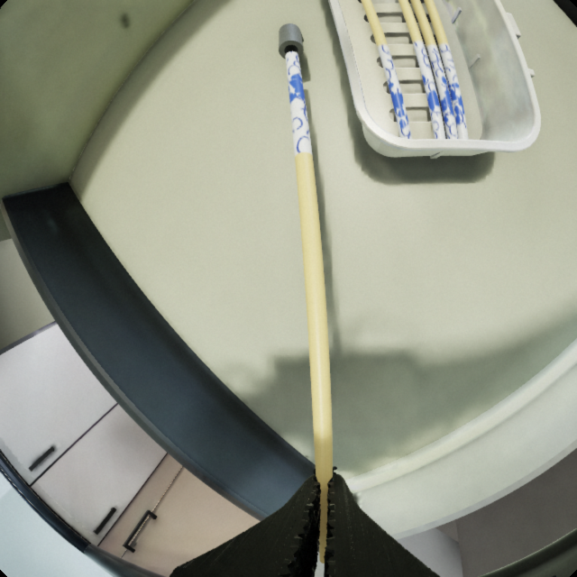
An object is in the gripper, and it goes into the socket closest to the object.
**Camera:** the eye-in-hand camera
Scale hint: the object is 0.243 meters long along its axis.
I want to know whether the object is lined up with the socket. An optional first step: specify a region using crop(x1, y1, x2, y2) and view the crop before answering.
crop(220, 0, 320, 100)
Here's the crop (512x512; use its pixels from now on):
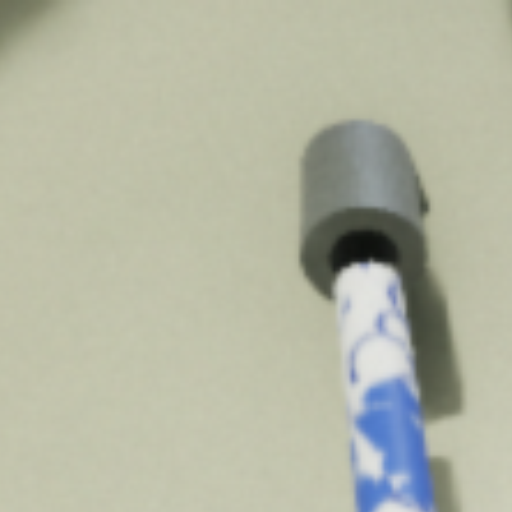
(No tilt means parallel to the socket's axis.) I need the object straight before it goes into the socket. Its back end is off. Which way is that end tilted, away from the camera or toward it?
Away from the camera.
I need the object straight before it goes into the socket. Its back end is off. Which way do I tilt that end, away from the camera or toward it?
Toward the camera.
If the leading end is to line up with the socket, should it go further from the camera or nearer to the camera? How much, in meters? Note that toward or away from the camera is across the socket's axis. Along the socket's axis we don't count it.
0.0004 m further
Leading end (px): [367, 283]
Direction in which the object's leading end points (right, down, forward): [-0.06, -0.99, 0.15]
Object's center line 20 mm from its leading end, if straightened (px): [373, 361]
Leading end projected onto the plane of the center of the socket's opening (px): [365, 255]
